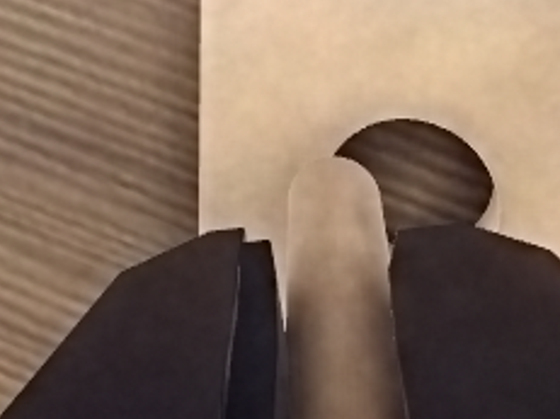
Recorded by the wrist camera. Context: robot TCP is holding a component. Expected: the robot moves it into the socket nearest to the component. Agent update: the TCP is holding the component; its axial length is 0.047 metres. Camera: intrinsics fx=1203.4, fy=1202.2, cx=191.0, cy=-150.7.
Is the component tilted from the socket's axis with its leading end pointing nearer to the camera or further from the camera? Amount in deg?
1.0 degrees nearer
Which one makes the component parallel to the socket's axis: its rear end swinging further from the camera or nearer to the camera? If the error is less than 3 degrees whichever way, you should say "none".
none
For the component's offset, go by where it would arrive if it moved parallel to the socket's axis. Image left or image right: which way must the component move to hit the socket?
Image right
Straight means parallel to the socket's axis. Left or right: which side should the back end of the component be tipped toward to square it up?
Left
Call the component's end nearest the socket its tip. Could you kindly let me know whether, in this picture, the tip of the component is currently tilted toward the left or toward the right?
The tip is tilted toward the left.
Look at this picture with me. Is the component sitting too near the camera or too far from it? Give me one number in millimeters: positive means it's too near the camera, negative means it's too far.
+0.8 mm
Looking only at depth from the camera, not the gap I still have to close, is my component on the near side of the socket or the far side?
It's on the near side.
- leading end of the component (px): (333, 196)
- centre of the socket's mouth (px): (407, 205)
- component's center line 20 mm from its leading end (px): (341, 301)
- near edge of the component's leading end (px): (341, 154)
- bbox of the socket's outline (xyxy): [319, 120, 498, 289]
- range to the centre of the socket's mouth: 12.8 cm
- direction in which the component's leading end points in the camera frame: [0.09, -0.14, 0.99]
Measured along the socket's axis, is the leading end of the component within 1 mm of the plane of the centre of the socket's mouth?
no
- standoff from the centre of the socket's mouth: 4.1 mm
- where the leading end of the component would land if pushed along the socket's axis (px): (337, 181)
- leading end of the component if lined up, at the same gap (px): (405, 222)
